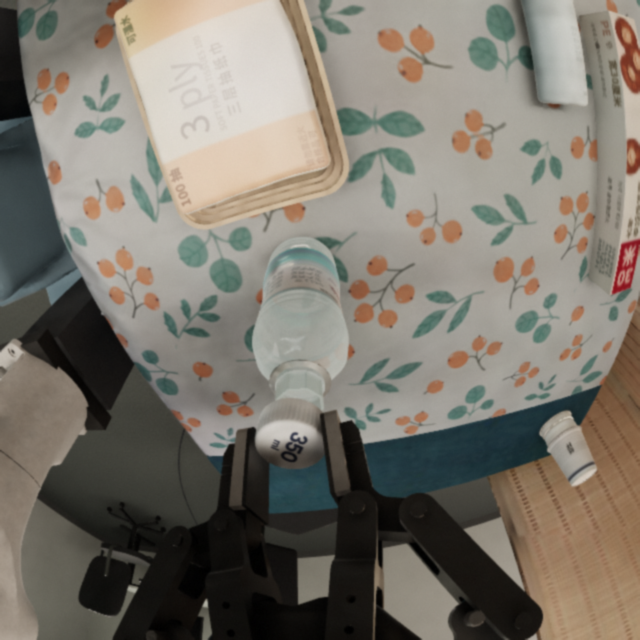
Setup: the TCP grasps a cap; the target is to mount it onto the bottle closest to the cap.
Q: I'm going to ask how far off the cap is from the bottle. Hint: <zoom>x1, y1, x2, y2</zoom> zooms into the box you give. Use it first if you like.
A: <zoom>210, 330, 360, 480</zoom>
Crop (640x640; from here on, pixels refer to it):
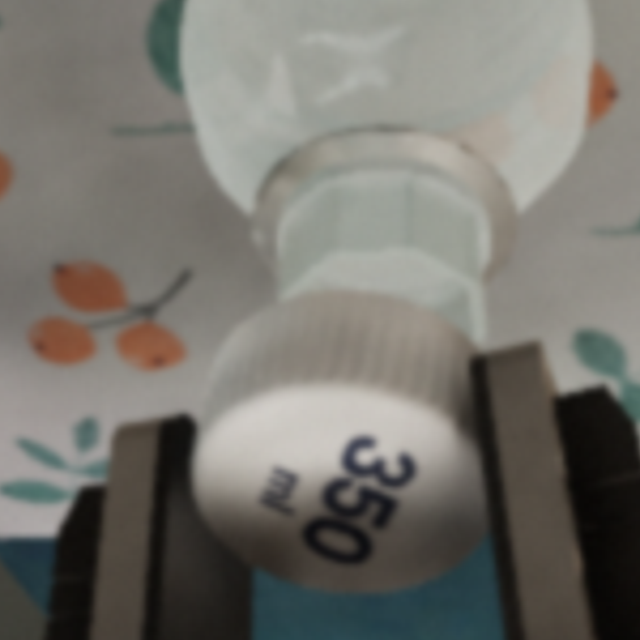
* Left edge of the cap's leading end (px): (211,390)
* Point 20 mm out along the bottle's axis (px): (383,460)
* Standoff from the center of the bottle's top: 17.0 mm
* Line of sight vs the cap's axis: 42.9°
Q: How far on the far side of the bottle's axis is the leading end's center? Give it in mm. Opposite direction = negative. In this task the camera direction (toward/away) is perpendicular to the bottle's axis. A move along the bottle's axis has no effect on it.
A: -6.5
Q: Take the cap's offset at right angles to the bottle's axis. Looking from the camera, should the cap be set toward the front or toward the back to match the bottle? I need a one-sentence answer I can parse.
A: It should be set toward the back.
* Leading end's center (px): (354,400)
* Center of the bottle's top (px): (383,318)
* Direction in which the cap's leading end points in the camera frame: [0.01, -0.41, 0.91]
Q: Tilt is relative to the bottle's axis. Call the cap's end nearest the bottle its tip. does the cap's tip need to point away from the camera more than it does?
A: no
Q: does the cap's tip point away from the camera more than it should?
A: yes
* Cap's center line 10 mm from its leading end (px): (346,469)
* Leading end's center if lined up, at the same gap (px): (383,438)
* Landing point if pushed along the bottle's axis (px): (357,279)
